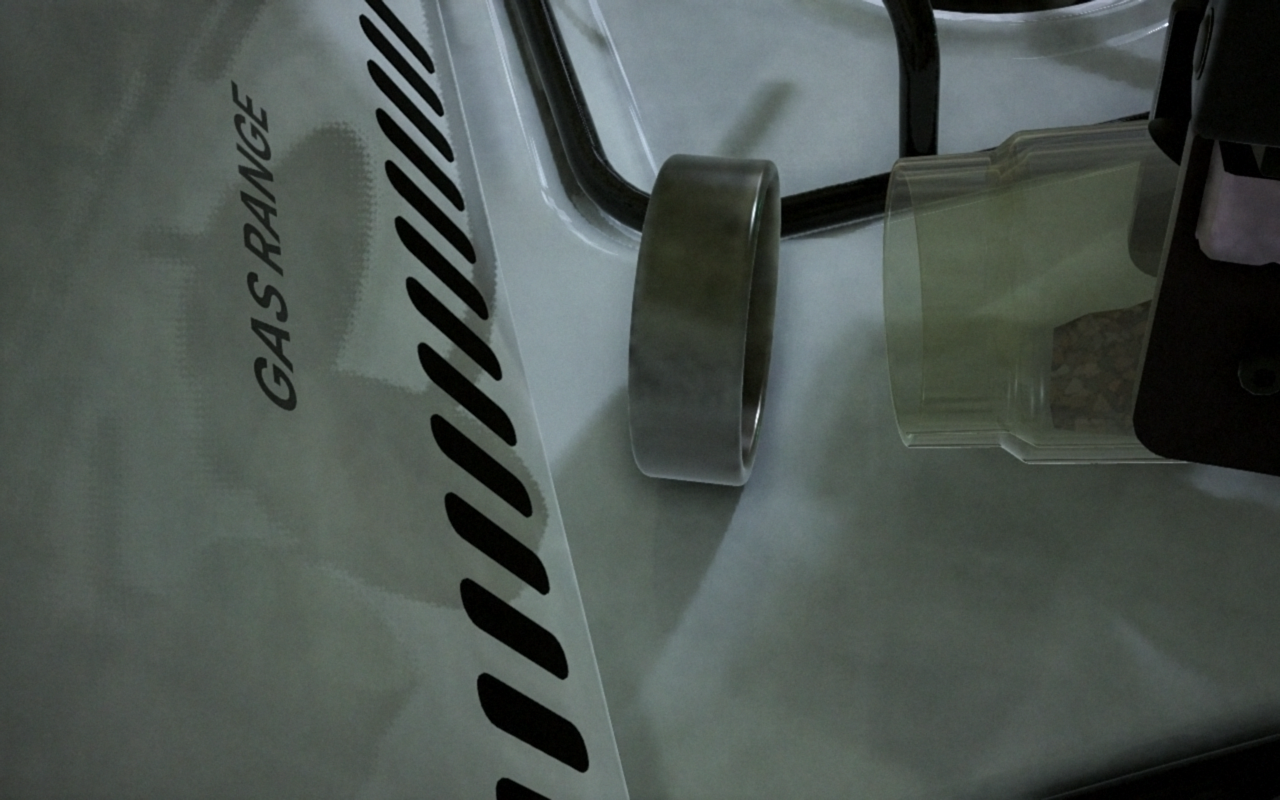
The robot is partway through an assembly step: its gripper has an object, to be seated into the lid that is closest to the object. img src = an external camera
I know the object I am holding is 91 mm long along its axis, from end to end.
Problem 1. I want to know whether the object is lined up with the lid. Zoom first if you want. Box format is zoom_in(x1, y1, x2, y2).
zoom_in(700, 0, 1280, 580)
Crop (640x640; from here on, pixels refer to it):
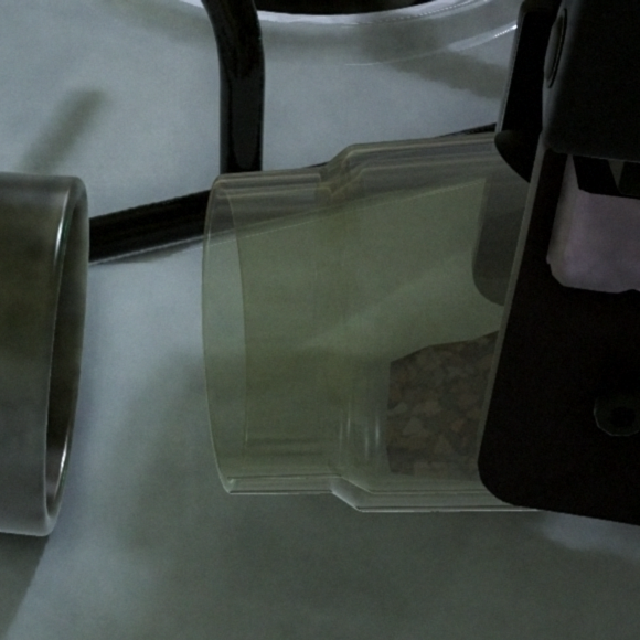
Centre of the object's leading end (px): (225, 335)
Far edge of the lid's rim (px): (80, 357)
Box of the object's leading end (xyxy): [200, 174, 245, 493]
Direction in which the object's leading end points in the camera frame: [-0.95, 0.03, 0.32]
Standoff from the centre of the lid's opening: 18 mm
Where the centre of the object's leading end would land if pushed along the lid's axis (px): (71, 322)
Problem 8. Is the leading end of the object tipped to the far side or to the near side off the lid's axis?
Far side
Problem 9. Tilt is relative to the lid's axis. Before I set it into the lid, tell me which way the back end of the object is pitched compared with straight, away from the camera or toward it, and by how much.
Toward the camera by 8°
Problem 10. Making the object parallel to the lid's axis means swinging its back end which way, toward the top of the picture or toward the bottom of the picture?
Down
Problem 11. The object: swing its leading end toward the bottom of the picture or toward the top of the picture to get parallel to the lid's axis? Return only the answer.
Up
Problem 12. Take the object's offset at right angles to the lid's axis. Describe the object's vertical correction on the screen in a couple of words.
Move it down
